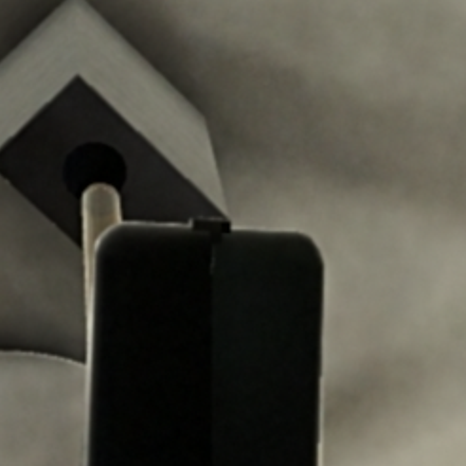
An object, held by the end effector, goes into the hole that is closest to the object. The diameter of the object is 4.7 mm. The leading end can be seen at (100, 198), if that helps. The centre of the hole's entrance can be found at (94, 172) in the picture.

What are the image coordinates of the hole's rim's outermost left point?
(61, 174)
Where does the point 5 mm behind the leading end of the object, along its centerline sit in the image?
(101, 211)
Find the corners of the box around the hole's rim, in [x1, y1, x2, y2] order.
[62, 142, 126, 202]
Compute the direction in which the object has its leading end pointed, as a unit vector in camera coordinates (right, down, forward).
[-0.14, -0.33, 0.94]
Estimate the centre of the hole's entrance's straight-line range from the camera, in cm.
25.1 cm
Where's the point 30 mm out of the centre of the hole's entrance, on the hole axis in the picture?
(99, 254)
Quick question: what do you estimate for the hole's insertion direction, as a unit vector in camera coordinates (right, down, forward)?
[-0.14, -0.32, 0.94]
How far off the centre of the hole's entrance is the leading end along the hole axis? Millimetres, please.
5 mm
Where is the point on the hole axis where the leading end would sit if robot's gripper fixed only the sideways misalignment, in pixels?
(95, 185)
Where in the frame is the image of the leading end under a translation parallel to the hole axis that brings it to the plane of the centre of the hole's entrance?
(99, 185)
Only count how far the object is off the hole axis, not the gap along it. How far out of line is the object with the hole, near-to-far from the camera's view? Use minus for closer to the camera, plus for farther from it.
+2 mm
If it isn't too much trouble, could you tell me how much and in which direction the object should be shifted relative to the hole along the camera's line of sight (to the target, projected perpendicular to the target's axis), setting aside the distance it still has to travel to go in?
2 mm toward the camera
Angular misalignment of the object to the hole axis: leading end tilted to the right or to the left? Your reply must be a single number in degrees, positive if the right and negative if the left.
0
